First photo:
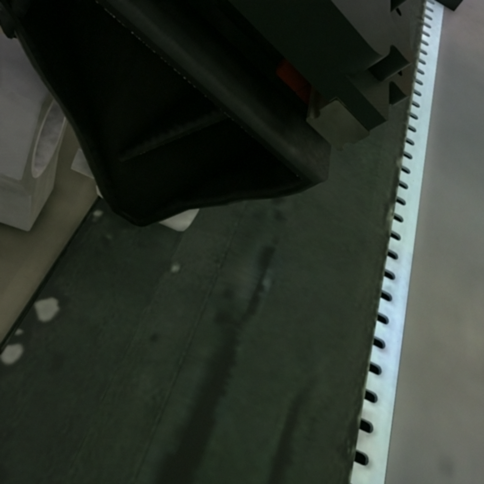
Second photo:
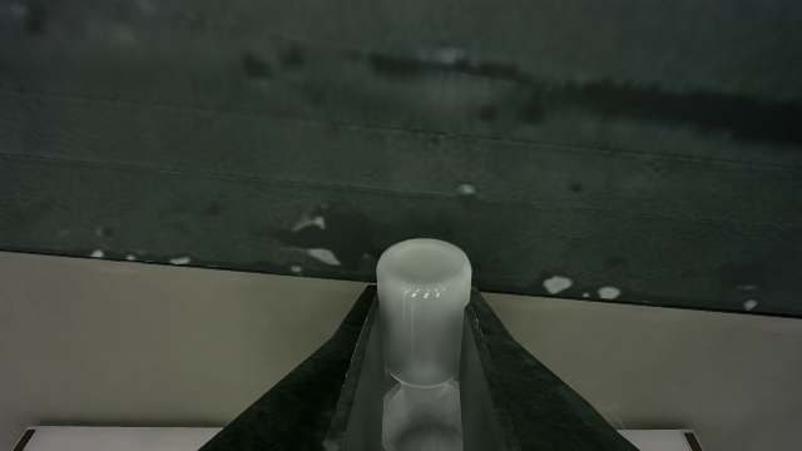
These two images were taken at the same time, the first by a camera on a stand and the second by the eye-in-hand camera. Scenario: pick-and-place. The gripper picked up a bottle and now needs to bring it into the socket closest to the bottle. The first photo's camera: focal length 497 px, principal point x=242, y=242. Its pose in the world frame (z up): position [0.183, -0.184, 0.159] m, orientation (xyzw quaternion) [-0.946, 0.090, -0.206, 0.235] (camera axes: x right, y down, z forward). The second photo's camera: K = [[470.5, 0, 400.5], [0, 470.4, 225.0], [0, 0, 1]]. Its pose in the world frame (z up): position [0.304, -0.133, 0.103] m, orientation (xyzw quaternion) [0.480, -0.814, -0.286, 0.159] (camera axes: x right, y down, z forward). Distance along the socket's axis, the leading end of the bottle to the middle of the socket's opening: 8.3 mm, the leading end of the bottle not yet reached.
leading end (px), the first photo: x=79, y=151
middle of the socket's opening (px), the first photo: x=51, y=133
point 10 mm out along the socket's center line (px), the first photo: x=84, y=145
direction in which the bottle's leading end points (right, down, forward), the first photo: [-0.88, -0.39, -0.28]
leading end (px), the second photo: x=423, y=384
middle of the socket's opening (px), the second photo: x=429, y=419
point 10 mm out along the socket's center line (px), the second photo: x=429, y=398
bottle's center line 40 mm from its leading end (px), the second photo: x=424, y=260
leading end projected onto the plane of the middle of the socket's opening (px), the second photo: x=424, y=401
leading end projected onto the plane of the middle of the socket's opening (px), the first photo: x=52, y=141
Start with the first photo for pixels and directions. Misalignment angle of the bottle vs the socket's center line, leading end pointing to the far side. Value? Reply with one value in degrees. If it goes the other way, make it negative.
-5
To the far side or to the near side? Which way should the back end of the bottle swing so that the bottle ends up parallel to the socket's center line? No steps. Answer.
near side
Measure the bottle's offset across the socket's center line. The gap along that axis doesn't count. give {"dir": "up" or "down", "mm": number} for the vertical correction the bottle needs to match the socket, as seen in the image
{"dir": "up", "mm": 2.1}
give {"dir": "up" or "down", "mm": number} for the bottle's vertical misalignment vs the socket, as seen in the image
{"dir": "down", "mm": 2.1}
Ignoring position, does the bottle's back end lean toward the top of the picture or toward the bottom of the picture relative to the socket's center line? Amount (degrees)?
down, 5°
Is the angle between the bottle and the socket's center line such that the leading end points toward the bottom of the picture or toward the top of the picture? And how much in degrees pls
up, 5°
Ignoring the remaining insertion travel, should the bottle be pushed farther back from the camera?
No.
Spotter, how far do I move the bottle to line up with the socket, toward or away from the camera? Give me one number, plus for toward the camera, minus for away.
+4.8 mm
